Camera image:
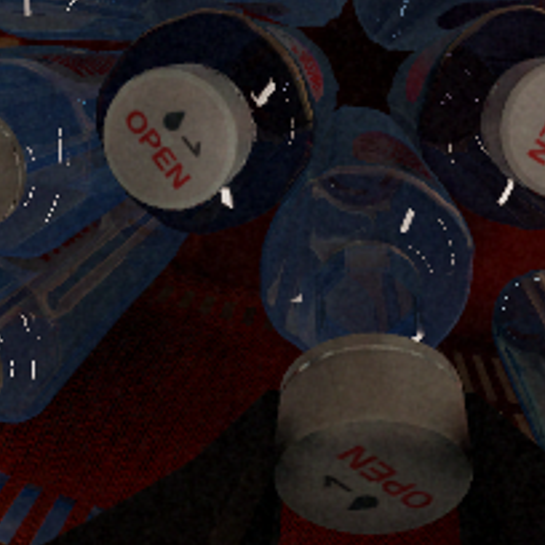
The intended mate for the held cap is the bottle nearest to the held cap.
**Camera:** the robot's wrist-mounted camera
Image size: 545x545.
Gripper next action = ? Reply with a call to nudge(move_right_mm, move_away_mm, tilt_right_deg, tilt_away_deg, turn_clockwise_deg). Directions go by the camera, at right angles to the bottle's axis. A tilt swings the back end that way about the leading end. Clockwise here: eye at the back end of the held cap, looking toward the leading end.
nudge(0.6, 0.4, 1, -15, 0)
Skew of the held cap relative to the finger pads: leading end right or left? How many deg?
1° left
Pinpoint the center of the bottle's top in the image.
x=369, y=317
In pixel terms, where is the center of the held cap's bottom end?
x=371, y=399
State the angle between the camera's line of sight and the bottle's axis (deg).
24
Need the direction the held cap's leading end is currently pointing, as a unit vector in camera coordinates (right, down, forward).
[-0.03, -0.41, 0.91]
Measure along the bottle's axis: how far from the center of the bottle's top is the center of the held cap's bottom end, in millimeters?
37 mm
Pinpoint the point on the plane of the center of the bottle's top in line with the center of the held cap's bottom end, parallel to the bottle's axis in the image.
x=366, y=316
